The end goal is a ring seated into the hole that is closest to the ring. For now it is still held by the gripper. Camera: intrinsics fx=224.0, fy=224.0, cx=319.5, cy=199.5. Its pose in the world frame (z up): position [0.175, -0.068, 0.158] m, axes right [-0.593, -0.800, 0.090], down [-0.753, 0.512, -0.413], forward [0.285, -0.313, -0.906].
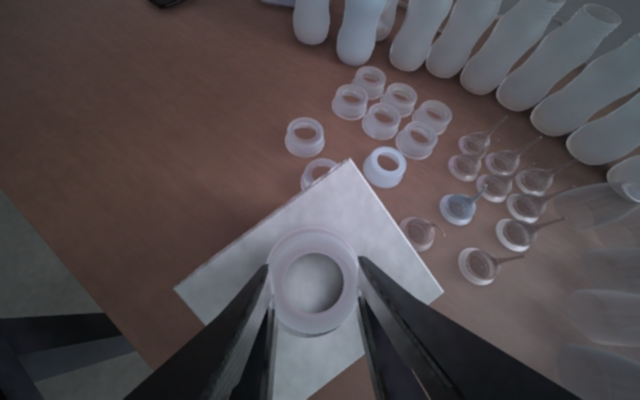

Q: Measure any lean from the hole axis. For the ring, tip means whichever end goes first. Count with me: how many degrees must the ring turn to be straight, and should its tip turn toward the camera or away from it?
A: 8.5 degrees, toward the camera.
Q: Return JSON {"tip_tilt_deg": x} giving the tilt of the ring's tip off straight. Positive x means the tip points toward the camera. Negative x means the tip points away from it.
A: {"tip_tilt_deg": -8.5}
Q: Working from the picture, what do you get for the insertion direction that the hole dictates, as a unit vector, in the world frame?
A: [0.39, -0.27, -0.88]
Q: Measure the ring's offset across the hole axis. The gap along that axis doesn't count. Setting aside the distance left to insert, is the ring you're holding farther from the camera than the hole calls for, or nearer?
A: Nearer
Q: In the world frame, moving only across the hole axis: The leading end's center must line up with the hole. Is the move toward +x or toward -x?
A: -x
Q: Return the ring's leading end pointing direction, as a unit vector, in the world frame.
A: [0.26, -0.22, -0.94]
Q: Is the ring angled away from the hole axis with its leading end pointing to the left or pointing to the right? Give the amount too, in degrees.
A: 0.4° right
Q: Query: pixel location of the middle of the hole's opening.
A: (310, 293)
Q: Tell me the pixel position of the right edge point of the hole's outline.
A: (356, 286)
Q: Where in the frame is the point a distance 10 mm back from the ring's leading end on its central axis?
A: (313, 278)
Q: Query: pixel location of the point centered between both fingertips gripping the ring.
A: (313, 273)
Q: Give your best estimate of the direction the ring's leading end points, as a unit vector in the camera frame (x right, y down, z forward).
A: [-0.06, 0.08, 0.99]
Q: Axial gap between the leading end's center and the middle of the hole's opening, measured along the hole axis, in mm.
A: 4.9 mm
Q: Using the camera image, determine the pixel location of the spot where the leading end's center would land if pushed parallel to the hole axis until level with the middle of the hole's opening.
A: (312, 268)
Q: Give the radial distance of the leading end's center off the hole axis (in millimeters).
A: 12.6
